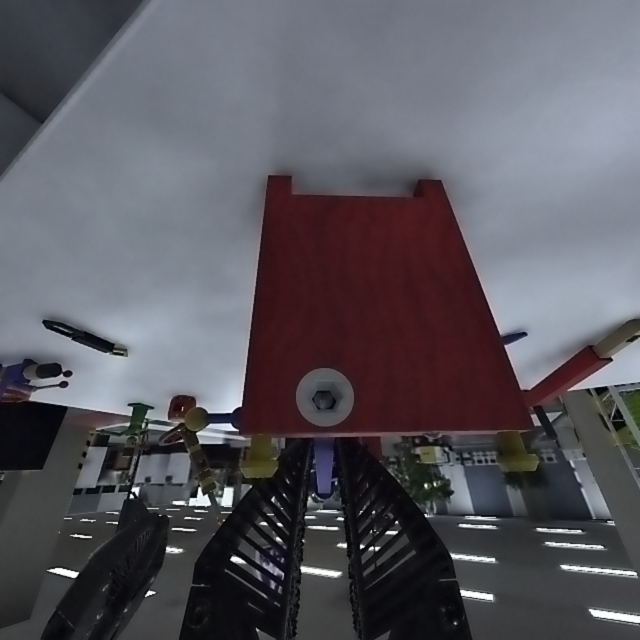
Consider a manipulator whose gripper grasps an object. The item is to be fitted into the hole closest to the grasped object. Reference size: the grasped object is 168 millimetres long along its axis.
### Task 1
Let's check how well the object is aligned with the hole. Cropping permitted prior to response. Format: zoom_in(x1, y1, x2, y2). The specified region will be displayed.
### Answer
zoom_in(270, 340, 380, 450)
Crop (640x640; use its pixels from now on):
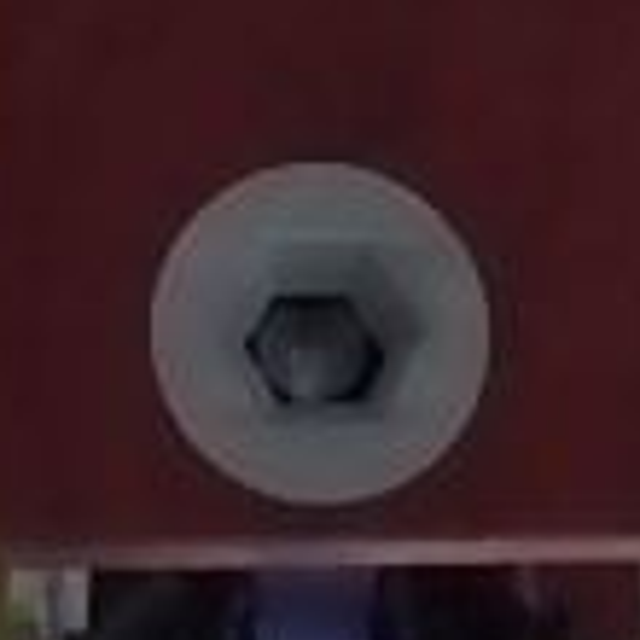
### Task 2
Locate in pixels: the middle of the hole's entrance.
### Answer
(311, 365)
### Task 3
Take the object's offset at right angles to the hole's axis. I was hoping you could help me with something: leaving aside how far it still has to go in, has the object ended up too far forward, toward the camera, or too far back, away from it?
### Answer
back
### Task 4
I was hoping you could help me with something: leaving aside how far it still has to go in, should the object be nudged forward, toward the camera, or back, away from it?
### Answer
forward
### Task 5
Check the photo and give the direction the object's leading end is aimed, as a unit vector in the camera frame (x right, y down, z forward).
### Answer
[-0.01, -0.66, -0.75]
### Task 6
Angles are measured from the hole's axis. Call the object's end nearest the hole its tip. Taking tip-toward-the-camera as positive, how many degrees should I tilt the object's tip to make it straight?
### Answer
10 degrees
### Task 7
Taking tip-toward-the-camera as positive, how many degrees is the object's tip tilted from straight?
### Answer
-10 degrees
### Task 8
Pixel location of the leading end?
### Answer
(310, 277)
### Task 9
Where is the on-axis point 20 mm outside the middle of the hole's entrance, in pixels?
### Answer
(292, 445)
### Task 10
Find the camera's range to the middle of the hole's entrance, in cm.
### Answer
8.2 cm
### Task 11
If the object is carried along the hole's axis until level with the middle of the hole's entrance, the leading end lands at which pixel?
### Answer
(312, 269)
